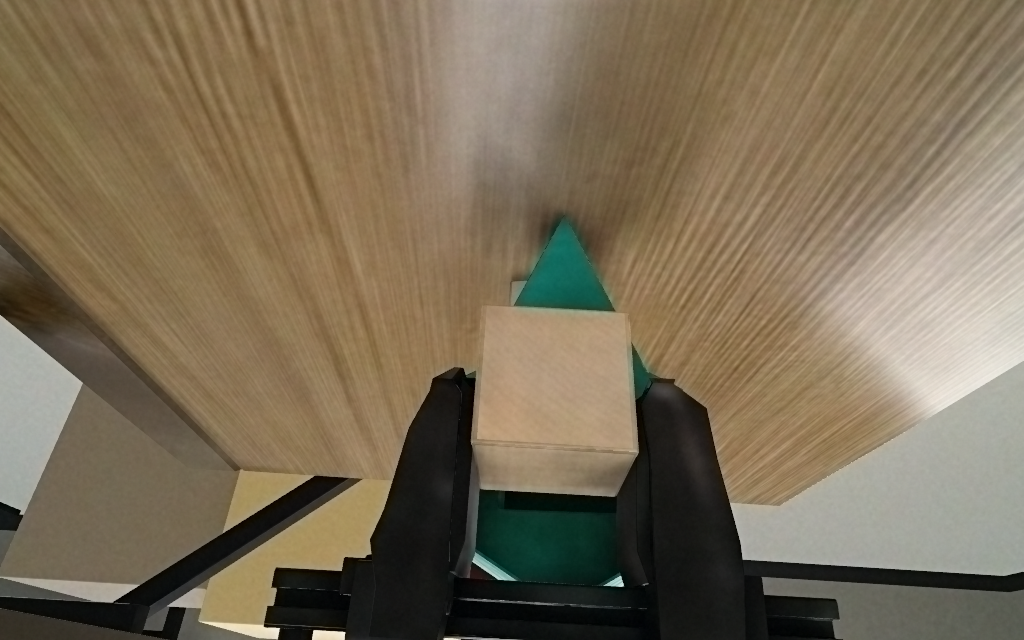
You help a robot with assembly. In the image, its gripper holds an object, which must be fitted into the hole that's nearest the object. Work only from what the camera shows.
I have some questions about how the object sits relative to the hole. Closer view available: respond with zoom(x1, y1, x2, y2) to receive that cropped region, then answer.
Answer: zoom(380, 350, 650, 620)
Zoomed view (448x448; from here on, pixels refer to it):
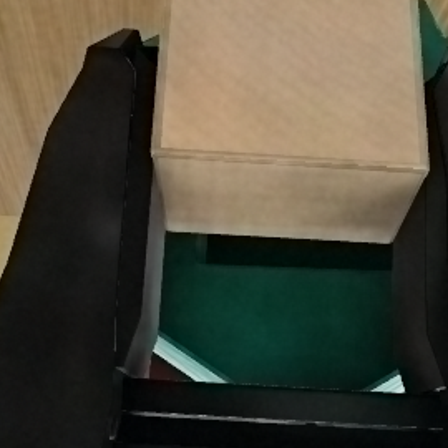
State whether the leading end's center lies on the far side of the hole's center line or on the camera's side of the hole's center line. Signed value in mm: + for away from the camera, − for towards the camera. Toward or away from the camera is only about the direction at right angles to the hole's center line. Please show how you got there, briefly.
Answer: Leading end at [280, 133], hole at [302, 168]
Gap along the axis ≈ 19.0 mm
Pushed straight in, it lands at [281, 178]
Its miss has a component of 10.2 px towards the camera
Scale that way ≈ 6.17 px/mm
Offset = 10.2 / 6.17 = 1.7 mm
Answer: -1.7
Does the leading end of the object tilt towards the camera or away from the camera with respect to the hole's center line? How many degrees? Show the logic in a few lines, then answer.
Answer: If it were straight, the object would be seen about 21° from end-on
It's seen about 22° from end-on
Its tail end leans 22 - 21 = 1° away from the camera, so its leading end points towards the camera
Answer: 1° towards
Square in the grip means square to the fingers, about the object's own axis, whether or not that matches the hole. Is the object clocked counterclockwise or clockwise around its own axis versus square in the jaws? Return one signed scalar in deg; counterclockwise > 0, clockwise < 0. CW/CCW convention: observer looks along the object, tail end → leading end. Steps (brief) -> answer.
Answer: Across its leading end, its midline runs from [170, 127] to [390, 139]
Square in the fingers, that would run from [170, 127] to [390, 139]
So it's rolled about 0°
Answer: 0
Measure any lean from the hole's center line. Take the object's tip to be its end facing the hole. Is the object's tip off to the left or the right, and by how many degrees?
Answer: The left, 4°
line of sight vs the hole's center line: 20°
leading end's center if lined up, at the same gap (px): [302, 122]
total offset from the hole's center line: 3.6 mm
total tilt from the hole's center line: 4°
